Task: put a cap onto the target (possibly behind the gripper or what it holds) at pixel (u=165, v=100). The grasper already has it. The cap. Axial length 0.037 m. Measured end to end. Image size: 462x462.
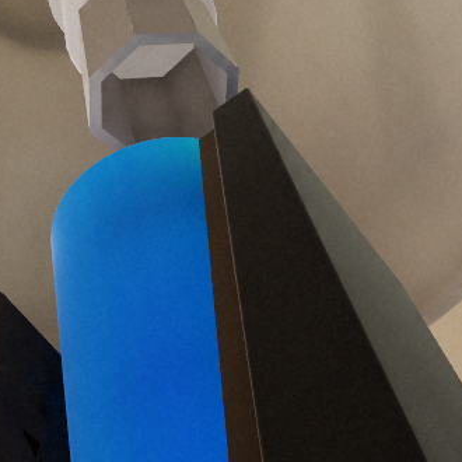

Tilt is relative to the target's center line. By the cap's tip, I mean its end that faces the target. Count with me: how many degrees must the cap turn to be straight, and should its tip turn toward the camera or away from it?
5 degrees, away from the camera.

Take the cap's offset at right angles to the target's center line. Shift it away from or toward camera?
Toward

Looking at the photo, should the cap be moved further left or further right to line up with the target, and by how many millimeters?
Further right, 4 mm

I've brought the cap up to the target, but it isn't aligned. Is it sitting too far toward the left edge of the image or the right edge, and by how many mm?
The left edge, 4 mm

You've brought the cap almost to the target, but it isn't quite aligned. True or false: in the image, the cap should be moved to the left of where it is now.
False
